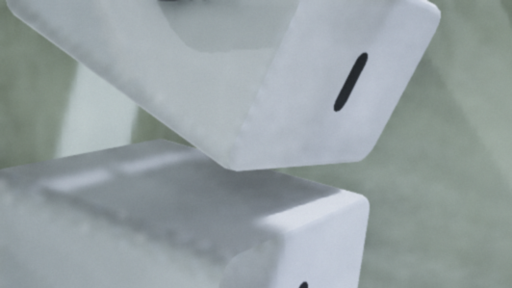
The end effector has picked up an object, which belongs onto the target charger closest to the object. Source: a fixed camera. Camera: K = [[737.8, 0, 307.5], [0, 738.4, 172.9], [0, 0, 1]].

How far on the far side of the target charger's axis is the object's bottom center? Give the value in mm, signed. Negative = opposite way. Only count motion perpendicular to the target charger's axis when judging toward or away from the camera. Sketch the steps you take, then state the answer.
Bottom at [196, 93], target charger at [187, 182]
Gap along the axis ≈ 13.1 mm
Pushed straight on, it lands at [189, 180]
Its miss has a component of 2.3 px farther from the camera
Scale that way ≈ 1.94 px/mm
Offset = 2.3 / 1.94 = 1.2 mm
=> 1.2

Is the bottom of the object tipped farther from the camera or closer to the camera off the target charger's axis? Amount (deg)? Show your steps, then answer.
If it were straight, the object would be seen about 80° from end-on
It's seen about 75° from end-on
Its upper end leans 80 - 75 = 5° closer to the camera, so its bottom points farther from the camera
=> Farther, 5 degrees

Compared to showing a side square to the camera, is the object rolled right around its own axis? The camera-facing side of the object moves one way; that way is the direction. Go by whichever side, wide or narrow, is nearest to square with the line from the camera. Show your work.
Across its bottom, its midline runs from [102, 29] to [306, 168]
Square to the camera, that would run from [57, 30] to [326, 152]
So it's rolled about 35° left
=> No

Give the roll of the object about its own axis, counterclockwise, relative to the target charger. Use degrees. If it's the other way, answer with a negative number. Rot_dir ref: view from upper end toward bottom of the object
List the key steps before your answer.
Across its bottom, its midline runs from [102, 29] to [306, 168]
Matched to the target charger, that would run from [100, 28] to [308, 168]
So it's rolled about 1° clockwise
=> -1

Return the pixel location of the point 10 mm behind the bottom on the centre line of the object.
[224, 30]

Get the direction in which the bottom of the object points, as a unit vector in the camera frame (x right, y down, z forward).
[-0.43, 0.85, 0.29]
